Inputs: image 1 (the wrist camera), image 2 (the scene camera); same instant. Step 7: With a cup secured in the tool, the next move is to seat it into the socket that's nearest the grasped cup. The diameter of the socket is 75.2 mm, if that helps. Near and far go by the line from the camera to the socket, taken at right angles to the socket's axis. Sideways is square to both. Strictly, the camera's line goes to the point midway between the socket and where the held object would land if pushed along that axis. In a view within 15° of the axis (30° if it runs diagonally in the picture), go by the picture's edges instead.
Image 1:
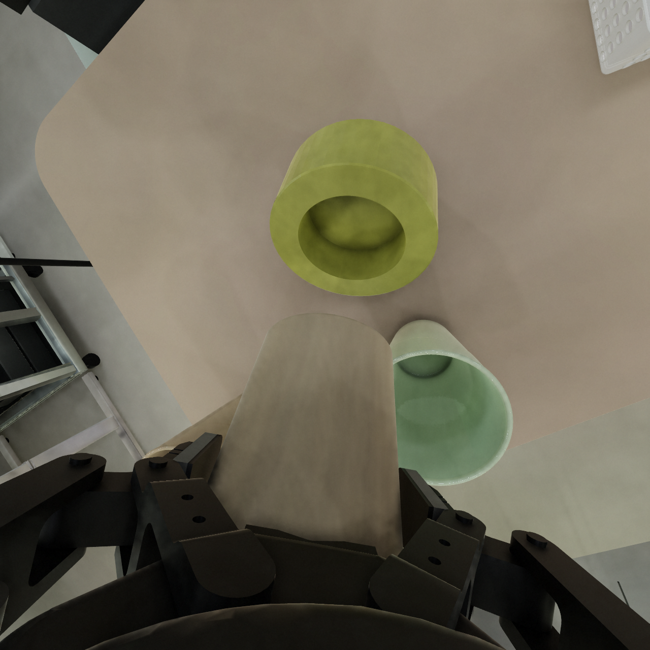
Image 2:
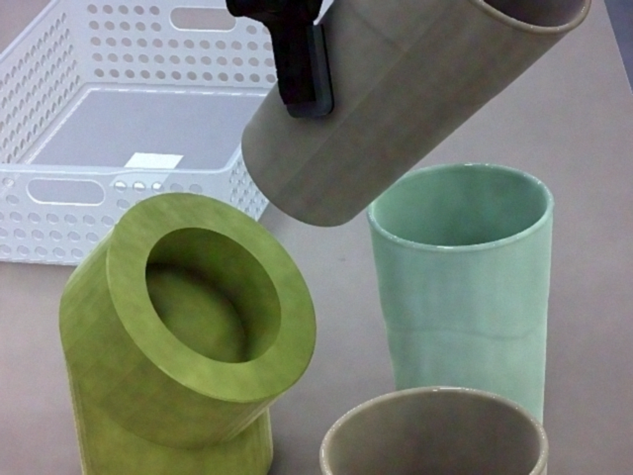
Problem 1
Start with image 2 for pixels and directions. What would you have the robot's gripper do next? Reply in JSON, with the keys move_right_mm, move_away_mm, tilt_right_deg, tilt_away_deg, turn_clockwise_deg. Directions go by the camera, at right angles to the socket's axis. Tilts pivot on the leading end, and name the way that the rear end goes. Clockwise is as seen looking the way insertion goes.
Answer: {"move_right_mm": 12.0, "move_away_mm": -3.7, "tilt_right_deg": 2, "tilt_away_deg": -2, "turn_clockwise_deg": 0}
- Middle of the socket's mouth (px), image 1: (350, 243)
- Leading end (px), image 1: (328, 350)
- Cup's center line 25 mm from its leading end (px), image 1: (320, 395)
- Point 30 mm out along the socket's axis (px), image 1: (344, 274)
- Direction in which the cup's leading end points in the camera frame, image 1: [0.14, -0.80, 0.58]
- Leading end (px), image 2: (301, 169)
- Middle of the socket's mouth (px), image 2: (214, 294)
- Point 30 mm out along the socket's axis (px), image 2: (245, 263)
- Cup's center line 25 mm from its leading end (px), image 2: (330, 137)
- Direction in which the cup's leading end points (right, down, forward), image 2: [-0.52, 0.55, 0.66]
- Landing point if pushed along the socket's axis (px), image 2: (200, 272)
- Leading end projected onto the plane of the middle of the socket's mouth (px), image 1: (352, 229)
